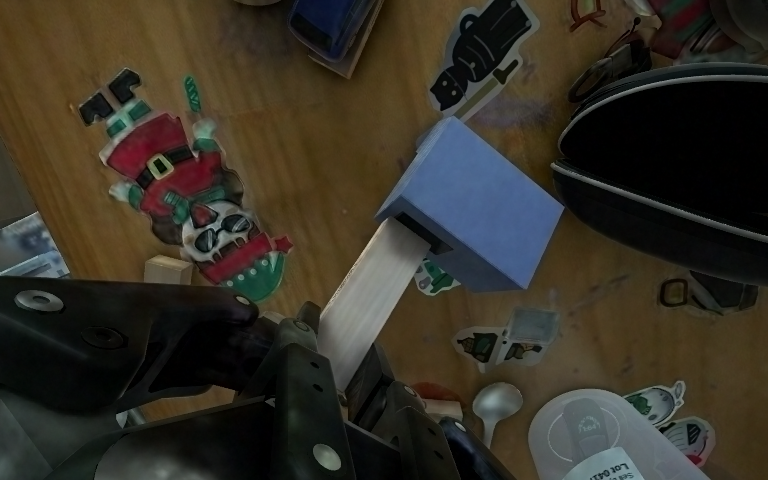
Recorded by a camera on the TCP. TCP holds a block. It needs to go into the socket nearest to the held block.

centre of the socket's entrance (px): [420, 234]
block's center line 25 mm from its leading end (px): [379, 275]
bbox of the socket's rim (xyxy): [391, 212, 451, 254]
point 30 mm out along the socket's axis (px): [387, 287]
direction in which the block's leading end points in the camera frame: [0.52, -0.79, 0.31]
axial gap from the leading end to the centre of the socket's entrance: 1.3 mm
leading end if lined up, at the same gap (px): [419, 236]
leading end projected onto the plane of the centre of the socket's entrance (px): [407, 231]
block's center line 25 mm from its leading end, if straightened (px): [379, 275]

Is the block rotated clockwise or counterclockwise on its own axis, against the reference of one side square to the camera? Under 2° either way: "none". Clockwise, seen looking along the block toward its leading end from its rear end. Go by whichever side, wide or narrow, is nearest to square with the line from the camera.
clockwise

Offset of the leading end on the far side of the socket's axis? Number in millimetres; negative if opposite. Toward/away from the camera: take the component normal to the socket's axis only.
4.7

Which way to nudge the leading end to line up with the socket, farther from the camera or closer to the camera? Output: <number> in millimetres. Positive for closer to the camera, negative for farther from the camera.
4.7

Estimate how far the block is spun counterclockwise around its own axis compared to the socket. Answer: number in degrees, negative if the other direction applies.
1

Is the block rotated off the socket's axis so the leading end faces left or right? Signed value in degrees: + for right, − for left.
0
